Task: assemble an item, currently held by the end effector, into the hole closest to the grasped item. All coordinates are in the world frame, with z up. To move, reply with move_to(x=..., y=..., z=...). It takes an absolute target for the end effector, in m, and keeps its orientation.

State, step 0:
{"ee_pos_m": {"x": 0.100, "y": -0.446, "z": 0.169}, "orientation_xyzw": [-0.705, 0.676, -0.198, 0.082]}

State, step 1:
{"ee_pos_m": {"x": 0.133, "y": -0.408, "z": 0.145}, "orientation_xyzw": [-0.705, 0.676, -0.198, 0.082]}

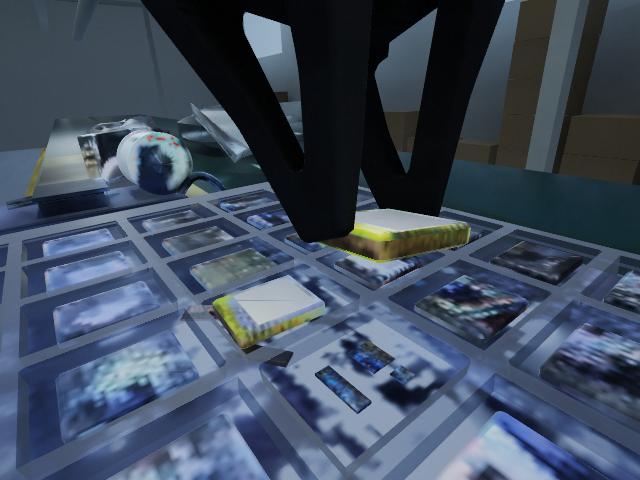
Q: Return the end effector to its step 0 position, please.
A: move_to(x=0.100, y=-0.446, z=0.169)
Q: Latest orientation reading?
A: [-0.705, 0.676, -0.198, 0.082]
